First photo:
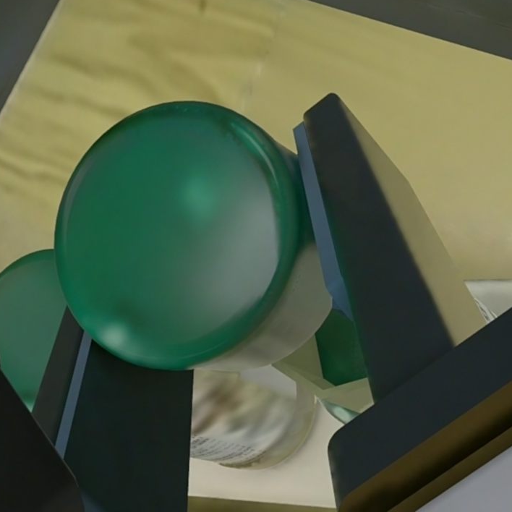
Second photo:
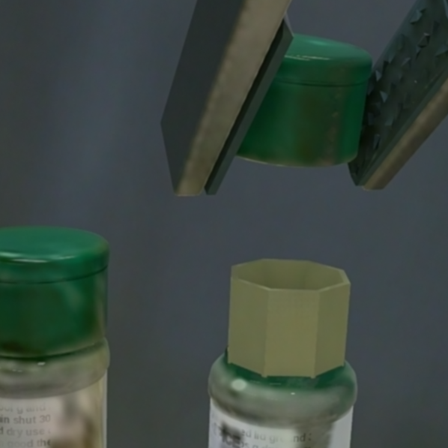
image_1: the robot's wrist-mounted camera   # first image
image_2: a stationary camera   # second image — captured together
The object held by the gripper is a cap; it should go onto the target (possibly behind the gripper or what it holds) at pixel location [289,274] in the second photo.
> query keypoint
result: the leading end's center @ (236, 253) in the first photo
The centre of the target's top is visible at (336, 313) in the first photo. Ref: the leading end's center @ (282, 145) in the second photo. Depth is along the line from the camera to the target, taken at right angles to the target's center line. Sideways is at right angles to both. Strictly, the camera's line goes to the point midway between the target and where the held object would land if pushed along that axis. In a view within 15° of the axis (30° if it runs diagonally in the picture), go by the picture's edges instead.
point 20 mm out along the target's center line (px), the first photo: (286, 286)
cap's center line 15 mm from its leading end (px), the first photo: (193, 238)
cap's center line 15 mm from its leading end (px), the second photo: (289, 79)
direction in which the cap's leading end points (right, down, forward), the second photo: [-0.13, 0.92, 0.37]
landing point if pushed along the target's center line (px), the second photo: (275, 269)
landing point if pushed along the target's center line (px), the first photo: (315, 297)

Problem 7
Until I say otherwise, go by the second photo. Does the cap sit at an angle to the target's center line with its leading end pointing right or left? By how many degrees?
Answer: 4 degrees left

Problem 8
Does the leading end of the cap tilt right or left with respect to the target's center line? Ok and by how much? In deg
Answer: 4 degrees left

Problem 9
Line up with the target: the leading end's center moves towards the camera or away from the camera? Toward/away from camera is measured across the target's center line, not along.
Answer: towards

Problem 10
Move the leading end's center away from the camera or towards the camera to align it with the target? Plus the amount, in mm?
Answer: 3.6 mm towards

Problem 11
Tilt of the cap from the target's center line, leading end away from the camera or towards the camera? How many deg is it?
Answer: 8 degrees away

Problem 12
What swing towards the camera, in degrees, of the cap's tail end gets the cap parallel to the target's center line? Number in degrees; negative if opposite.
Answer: -8
